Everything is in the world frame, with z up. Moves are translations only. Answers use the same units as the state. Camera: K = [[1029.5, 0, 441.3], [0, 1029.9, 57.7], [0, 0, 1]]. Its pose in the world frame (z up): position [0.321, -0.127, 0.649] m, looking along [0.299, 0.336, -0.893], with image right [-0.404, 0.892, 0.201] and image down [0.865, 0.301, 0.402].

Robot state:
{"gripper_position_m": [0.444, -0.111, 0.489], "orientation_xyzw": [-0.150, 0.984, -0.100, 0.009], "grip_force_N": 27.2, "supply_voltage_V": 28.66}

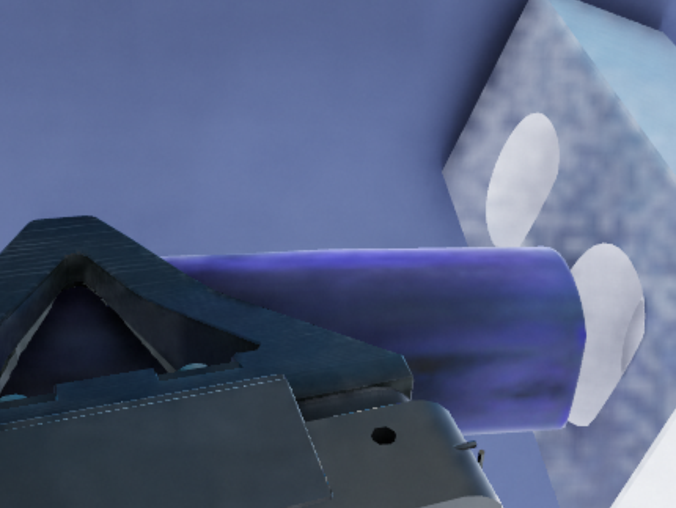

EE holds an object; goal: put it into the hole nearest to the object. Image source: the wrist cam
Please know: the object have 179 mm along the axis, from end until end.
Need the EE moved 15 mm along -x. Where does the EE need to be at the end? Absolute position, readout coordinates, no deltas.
[0.429, -0.111, 0.489]
